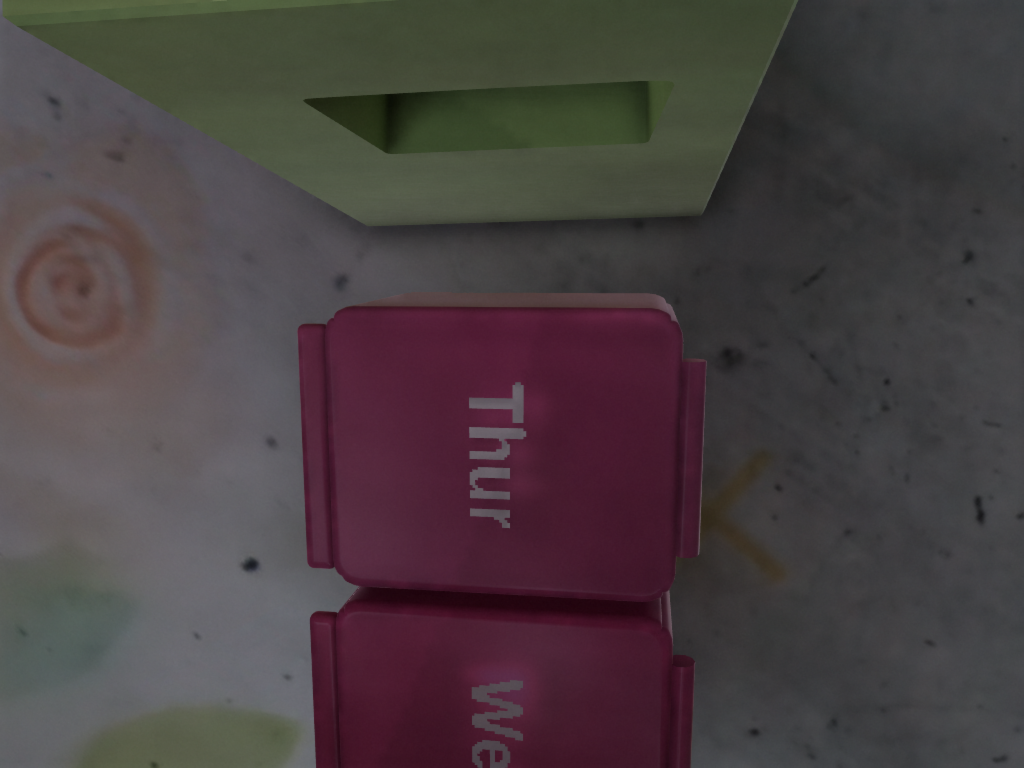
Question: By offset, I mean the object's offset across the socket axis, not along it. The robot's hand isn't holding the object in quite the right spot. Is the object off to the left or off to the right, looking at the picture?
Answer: It's off to the right.
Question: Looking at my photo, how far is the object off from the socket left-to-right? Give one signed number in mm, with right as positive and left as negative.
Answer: +2 mm
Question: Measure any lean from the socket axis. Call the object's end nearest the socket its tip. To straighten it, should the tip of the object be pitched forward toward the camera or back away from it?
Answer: The tip should be pitched back away from the camera.
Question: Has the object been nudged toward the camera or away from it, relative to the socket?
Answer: Toward it
